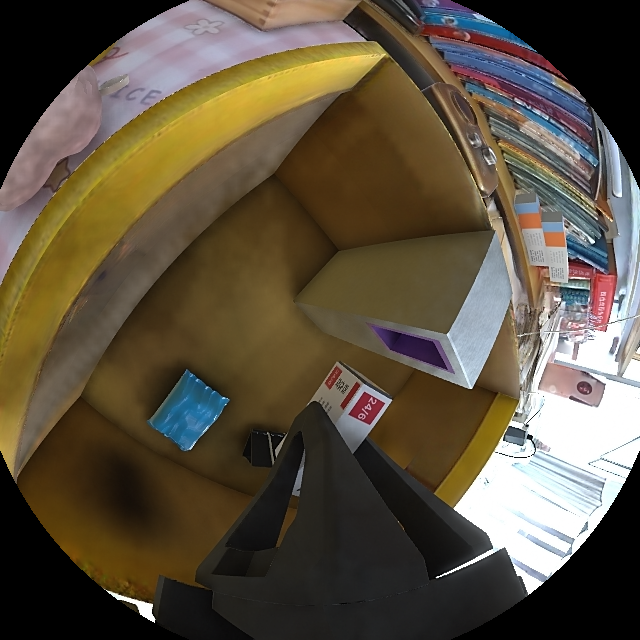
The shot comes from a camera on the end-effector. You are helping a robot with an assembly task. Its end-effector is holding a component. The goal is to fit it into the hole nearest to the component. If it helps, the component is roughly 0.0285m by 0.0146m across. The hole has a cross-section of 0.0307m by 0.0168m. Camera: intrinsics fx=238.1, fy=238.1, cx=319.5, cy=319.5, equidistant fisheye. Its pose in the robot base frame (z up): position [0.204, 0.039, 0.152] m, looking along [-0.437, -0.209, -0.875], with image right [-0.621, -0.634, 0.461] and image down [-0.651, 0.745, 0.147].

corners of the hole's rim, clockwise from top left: [370, 325], [433, 341], [448, 370], [390, 349]
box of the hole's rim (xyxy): [370, 325, 448, 370]
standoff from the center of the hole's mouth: 17.4 mm
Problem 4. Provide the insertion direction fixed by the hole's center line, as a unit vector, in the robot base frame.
[0.00, -1.00, 0.00]
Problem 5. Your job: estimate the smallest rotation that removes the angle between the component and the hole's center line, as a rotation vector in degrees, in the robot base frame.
[5, 0, -10]
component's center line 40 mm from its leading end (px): [308, 453]
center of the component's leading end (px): [363, 377]
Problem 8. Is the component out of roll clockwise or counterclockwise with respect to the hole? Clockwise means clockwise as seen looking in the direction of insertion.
counterclockwise
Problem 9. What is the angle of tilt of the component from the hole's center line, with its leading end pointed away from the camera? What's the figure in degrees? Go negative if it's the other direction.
-11
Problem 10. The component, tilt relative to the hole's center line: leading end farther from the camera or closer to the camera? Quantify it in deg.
closer, 11°
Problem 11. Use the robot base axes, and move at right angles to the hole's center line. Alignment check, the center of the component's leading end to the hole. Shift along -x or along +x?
+x
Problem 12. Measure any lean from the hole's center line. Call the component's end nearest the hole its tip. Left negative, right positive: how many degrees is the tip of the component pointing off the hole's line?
-4°
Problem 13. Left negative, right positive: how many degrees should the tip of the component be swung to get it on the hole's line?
4°
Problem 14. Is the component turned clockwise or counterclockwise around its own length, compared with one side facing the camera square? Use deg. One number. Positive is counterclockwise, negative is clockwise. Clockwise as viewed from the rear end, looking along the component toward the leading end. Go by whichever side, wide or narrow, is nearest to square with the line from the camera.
-31
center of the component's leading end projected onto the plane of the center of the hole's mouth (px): [388, 343]
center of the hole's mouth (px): [408, 346]
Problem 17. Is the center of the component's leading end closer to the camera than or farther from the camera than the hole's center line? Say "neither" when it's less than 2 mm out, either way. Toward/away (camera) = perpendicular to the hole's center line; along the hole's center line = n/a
farther
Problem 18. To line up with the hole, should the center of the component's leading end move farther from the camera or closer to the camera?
closer
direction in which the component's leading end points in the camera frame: [0.55, -0.83, 0.05]
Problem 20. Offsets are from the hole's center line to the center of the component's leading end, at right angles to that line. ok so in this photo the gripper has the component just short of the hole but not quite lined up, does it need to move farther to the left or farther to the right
farther to the right
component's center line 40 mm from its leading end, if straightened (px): [299, 453]
